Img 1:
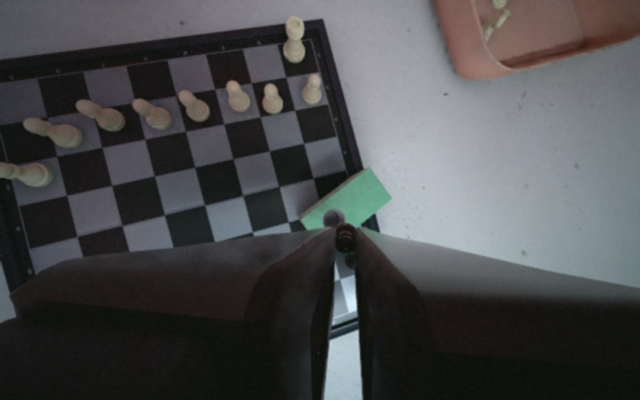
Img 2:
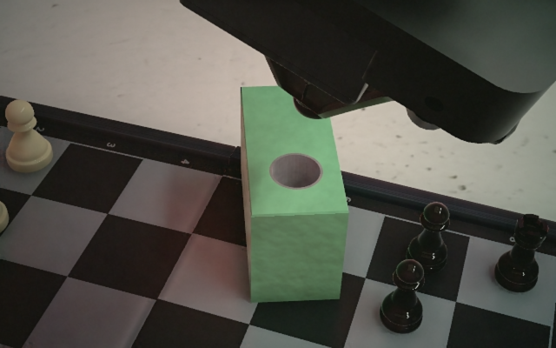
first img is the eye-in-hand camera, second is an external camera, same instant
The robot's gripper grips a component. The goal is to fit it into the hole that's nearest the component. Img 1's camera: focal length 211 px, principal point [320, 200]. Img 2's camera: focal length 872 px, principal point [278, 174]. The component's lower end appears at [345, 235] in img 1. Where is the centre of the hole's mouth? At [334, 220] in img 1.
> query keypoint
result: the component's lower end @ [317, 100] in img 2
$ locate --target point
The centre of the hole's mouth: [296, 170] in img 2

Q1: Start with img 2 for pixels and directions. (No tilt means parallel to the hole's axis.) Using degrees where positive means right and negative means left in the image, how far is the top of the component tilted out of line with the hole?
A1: -3°
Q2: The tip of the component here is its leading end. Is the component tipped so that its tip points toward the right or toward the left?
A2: Its tip points toward the right.
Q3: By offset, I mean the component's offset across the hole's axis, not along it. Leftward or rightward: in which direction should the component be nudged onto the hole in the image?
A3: Leftward
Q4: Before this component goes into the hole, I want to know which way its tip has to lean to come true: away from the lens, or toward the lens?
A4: Toward the lens
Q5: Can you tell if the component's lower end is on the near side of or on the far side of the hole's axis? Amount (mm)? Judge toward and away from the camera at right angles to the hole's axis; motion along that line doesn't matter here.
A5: Near side, 2.8 mm
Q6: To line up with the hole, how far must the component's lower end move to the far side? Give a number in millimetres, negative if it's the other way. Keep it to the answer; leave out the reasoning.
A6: 2.8
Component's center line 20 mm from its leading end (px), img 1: [345, 245]
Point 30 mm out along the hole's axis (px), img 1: [347, 224]
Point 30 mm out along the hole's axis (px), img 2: [300, 82]
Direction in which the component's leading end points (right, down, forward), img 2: [0.05, 0.53, 0.85]
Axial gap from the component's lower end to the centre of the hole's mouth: 26.9 mm
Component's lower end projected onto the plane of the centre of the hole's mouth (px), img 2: [312, 178]
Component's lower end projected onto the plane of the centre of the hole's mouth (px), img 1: [333, 229]
